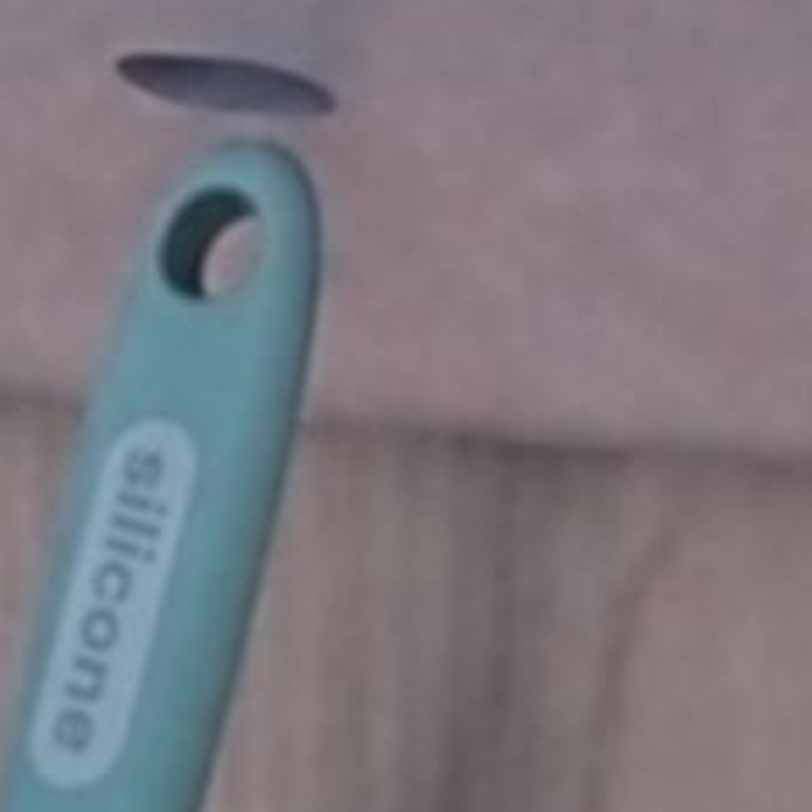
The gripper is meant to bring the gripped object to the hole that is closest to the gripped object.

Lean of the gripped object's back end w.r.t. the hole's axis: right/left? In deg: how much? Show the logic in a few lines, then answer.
Leading end at (260, 140)
30 mm back along its center line: (151, 585)
If it were straight, that would be at (133, 570)
The difference has a component of 22.0 px right
At about 15.73 px/mm, that's 22.0 / 15.73 = 1.4 mm
Its back end leans asin(1.4 / 30) = 3° that way, so its leading end points left
Final answer: right, 3 deg
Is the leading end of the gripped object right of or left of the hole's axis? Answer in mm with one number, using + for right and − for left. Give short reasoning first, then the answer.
Leading end at (260, 140), hole at (226, 85)
Gap along the axis ≈ 2.6 mm
Pushed straight in, it lands at (271, 104)
Its miss has a component of 48.9 px right
Scale that way ≈ 15.51 px/mm
Offset = 48.9 / 15.51 = 3.2 mm
Final answer: 3.2
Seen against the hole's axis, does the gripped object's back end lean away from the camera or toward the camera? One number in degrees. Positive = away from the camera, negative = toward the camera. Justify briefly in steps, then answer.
Leading end at (260, 140)
30 mm back along its center line: (151, 585)
If it were straight, that would be at (133, 570)
The difference has a component of 10.6 px away from the camera
At about 4.28 px/mm, that's 10.6 / 4.28 = 2.5 mm
Its back end leans asin(2.5 / 30) = 5° that way, so its leading end points toward the camera
Final answer: 5
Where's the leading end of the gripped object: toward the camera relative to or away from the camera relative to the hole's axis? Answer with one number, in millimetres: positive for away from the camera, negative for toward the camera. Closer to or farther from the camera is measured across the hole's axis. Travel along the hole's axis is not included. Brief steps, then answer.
Leading end at (260, 140), hole at (226, 85)
Gap along the axis ≈ 2.6 mm
Pushed straight in, it lands at (271, 104)
Its miss has a component of 5.2 px away from the camera
Scale that way ≈ 4.96 px/mm
Offset = 5.2 / 4.96 = 1.0 mm
Final answer: 1.0
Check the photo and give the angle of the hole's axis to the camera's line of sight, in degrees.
71 deg
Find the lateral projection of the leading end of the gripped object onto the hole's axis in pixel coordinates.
(215, 121)
